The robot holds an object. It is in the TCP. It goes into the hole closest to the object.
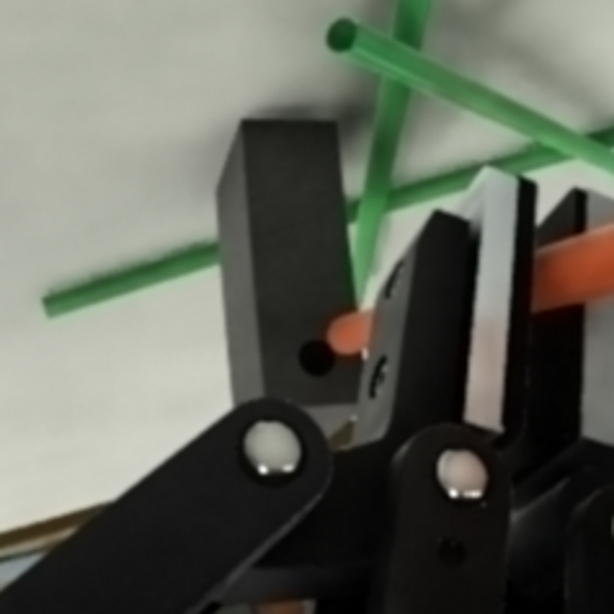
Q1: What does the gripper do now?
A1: Swing the object's tail end 12° up in the image, pivoting on its leading end. Shift the object 3 mm left and 1 mm down in the image. Then push it straight in.
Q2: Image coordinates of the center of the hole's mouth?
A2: (316, 358)
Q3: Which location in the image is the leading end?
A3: (345, 335)
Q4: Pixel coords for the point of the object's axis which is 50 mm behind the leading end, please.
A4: (425, 312)
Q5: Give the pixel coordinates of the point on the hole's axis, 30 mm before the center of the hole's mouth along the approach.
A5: (351, 318)
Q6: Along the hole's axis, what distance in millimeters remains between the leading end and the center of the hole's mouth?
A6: 14 mm
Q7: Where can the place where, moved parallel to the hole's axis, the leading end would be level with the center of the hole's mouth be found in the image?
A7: (329, 353)
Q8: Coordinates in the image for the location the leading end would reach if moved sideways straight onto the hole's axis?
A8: (332, 340)
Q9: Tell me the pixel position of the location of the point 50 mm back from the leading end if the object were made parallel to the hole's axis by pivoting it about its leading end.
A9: (421, 251)
